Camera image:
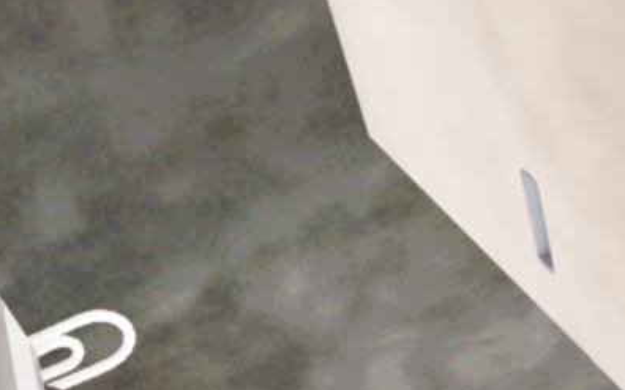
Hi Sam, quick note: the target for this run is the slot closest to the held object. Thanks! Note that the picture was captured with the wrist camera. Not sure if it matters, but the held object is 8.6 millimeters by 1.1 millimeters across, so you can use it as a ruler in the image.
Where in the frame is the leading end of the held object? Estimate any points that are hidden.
(132, 325)
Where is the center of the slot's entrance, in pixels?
(537, 222)
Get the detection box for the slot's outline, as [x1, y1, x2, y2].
[521, 171, 554, 271]
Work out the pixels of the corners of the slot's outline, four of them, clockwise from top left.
(521, 171), (537, 185), (554, 271), (538, 256)
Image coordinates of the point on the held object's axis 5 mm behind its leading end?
(86, 346)
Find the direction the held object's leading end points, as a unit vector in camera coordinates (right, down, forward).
[0.90, -0.40, -0.16]
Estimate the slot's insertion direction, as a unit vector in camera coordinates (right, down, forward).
[0.90, -0.43, -0.11]
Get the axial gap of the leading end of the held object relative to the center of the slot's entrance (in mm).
38
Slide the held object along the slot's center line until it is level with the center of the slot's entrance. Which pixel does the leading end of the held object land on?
(496, 149)
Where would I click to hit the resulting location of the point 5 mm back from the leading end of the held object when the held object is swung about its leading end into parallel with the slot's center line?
(86, 347)
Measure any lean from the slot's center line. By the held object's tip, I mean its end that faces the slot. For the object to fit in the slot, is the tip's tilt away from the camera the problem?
No
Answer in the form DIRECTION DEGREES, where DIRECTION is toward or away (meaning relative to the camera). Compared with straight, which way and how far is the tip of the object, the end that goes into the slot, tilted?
toward 3.0
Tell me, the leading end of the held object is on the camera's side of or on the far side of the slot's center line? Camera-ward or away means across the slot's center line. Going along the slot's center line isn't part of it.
far side
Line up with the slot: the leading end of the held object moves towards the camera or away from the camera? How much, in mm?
1 mm towards
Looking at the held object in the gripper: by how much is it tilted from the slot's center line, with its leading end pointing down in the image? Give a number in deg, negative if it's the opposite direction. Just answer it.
1.9
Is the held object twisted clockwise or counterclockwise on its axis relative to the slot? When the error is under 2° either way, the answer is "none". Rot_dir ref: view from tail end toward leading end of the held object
clockwise
